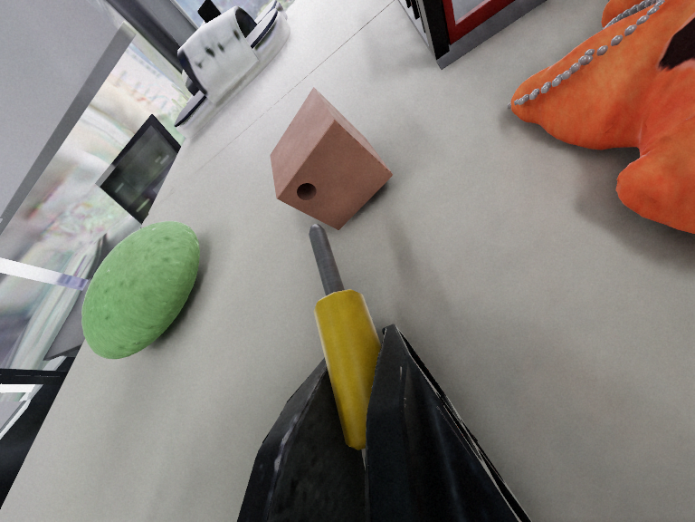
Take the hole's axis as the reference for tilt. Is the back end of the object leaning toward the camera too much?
No
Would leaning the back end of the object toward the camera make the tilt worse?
No
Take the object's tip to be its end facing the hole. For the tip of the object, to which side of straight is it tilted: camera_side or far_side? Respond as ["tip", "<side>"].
["tip", "camera_side"]
